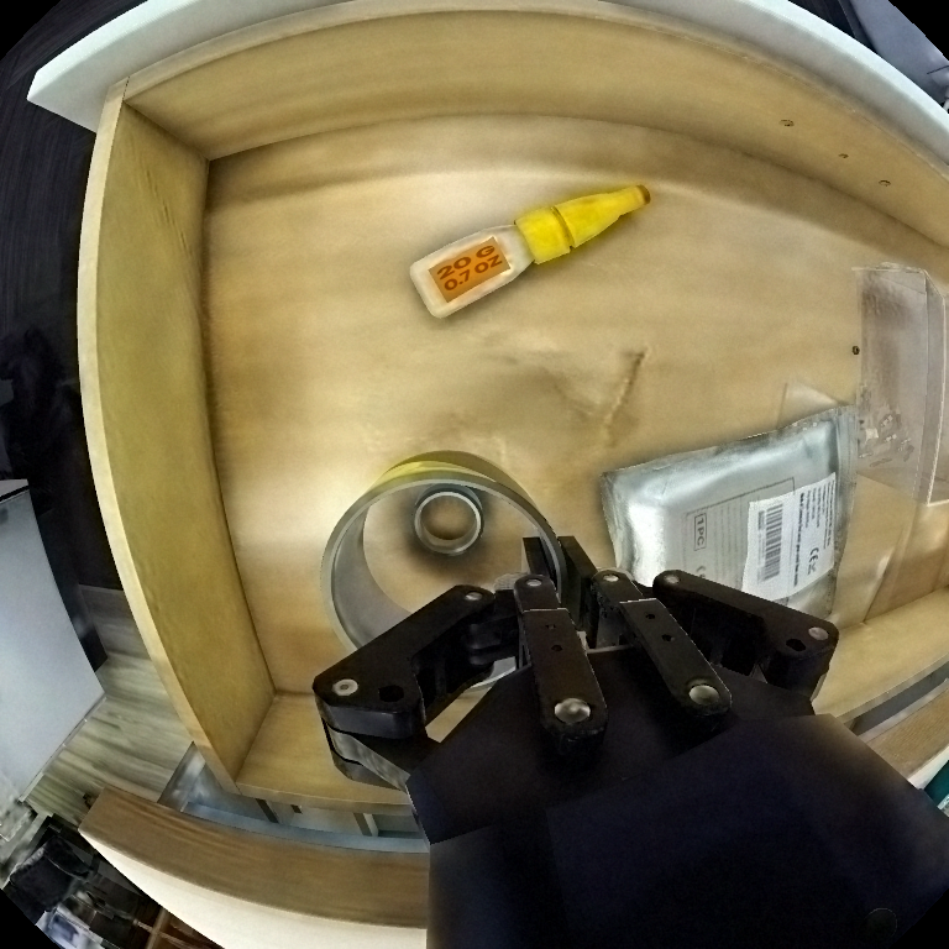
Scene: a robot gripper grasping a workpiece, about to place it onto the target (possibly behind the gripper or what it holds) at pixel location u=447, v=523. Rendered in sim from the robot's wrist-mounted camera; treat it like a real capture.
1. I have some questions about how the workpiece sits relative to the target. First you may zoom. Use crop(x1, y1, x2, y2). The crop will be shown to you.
crop(300, 380, 590, 670)
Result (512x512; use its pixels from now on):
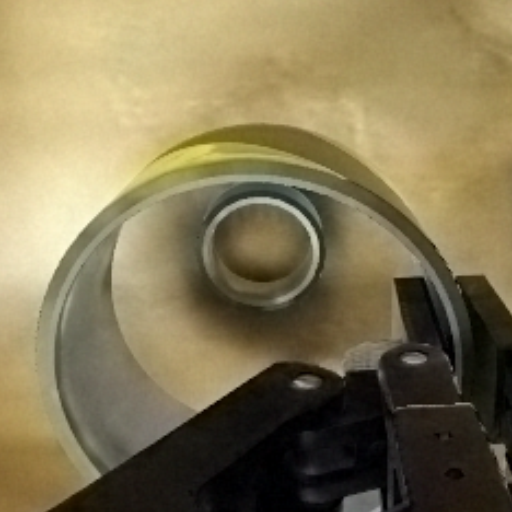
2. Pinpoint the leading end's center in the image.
[262, 292]
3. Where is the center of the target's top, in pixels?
[260, 252]
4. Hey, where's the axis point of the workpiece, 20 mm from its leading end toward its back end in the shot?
[259, 320]
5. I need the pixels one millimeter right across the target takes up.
3.8
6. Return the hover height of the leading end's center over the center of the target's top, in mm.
11
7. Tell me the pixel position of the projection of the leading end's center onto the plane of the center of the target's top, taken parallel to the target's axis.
[263, 275]
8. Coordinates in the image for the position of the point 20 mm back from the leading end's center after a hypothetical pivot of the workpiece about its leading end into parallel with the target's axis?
[259, 327]
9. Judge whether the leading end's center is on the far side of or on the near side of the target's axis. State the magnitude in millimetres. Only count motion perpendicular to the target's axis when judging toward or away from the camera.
6 mm to the far side
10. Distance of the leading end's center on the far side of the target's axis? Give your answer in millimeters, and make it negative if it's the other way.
+6
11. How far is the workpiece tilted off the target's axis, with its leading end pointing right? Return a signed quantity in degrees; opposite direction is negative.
+1
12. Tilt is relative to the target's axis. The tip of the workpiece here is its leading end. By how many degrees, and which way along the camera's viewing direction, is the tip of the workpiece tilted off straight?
5° away from the camera
